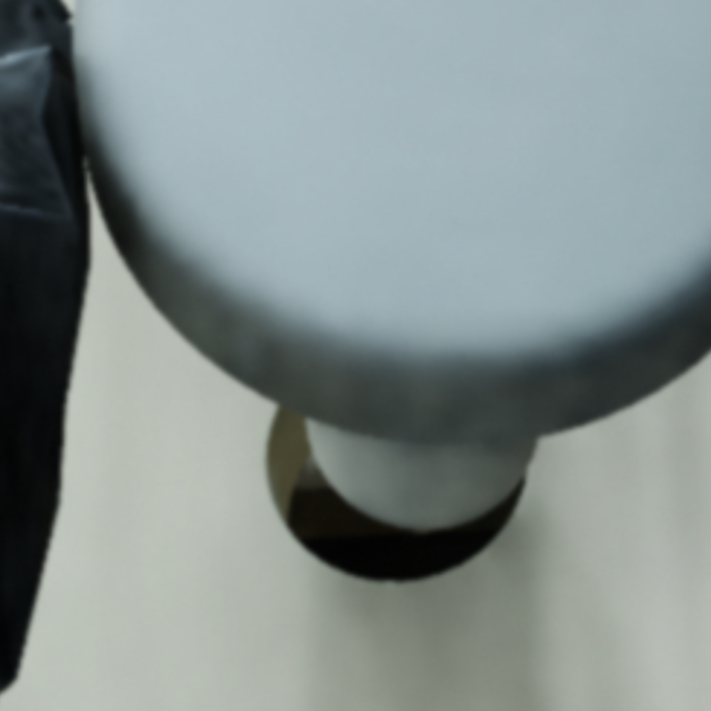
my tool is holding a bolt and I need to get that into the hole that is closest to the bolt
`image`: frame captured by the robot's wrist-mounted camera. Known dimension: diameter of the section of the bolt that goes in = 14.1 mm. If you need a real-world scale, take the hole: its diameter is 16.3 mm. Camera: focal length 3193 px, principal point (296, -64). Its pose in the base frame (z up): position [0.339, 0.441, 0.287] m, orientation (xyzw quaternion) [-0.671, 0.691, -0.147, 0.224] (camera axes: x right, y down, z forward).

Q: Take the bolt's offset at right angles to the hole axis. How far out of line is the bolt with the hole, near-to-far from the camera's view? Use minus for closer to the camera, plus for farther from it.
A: -2.5 mm

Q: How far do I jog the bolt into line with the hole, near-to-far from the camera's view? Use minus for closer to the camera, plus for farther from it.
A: +2.5 mm

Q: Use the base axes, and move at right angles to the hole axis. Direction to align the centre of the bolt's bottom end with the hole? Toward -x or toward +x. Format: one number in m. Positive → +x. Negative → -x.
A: 0.0021

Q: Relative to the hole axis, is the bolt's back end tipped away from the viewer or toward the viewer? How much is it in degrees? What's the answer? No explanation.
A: toward, 4.2°

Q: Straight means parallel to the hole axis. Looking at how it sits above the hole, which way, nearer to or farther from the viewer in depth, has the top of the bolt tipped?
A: Toward the viewer

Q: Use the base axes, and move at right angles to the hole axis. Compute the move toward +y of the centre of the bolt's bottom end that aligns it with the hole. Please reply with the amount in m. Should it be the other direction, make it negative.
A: 0.0024

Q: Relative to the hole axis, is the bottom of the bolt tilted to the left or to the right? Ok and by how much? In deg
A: left, 5.3°

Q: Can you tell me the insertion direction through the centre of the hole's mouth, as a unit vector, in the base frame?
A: [0.00, 0.00, -1.00]

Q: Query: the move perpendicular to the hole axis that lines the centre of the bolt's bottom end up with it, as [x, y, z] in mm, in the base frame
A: [2.1, 2.4, 0.0]
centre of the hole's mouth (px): (396, 454)
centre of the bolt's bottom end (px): (422, 418)
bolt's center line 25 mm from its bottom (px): (435, 261)
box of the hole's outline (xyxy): [266, 333, 528, 580]
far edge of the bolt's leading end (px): (399, 310)
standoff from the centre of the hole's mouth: 0.0110 m
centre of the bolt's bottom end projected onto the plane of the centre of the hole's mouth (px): (436, 485)
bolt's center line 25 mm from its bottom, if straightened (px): (385, 239)
